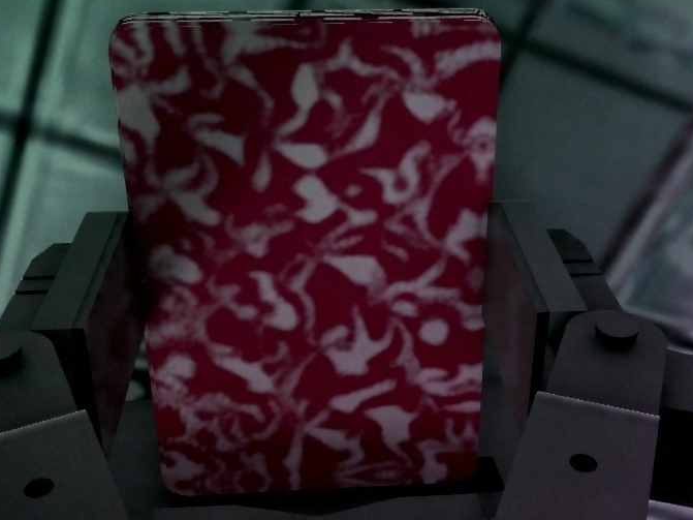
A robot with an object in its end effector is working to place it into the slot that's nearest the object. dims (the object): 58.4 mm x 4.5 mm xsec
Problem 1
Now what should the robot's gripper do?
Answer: Tilt the object's rear end 4 degrees toward the viewer, pivoting on its leading end. Shift the object 0.3 cm to the right. Then guide it straight in.
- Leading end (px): [320, 481]
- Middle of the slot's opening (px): [338, 483]
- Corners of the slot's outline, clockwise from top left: [172, 476], [496, 456], [506, 491], [167, 512]
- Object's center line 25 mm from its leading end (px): [317, 372]
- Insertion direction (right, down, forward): [0.00, 0.87, 0.50]
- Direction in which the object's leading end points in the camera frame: [0.00, 0.90, 0.44]
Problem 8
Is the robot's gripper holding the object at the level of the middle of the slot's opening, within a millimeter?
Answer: Yes
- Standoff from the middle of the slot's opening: 0.1 cm
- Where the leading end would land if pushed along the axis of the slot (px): [321, 484]
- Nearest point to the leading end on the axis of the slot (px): [337, 480]
